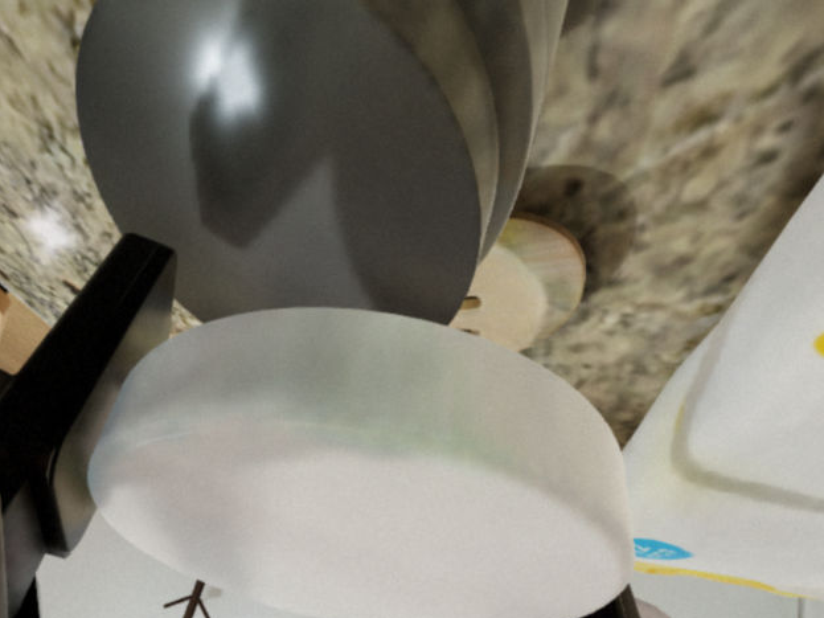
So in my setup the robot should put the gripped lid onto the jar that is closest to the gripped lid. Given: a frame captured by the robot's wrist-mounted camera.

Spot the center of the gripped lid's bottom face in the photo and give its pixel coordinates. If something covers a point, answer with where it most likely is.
x=344, y=501
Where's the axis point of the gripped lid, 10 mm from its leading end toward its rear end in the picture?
x=332, y=565
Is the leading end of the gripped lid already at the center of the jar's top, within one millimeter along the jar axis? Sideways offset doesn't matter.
no
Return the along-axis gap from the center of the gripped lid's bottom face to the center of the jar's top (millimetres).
31 mm
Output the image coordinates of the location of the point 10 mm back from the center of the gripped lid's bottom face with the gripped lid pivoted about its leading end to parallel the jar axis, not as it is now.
x=323, y=565
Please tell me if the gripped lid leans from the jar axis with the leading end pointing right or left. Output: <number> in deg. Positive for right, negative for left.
-5
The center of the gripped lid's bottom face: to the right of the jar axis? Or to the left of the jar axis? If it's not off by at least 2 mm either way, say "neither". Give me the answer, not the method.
right
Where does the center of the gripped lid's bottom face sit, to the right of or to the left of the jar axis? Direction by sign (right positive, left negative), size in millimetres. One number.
23
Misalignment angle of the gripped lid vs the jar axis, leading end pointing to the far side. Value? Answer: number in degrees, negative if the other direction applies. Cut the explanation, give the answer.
11
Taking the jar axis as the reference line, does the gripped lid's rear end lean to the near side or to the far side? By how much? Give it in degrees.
near side, 11°
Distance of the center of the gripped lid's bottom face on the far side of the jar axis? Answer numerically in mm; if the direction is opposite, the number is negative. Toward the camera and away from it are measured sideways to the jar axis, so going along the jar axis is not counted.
5
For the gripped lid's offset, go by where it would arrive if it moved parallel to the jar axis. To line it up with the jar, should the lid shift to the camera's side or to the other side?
the camera's side
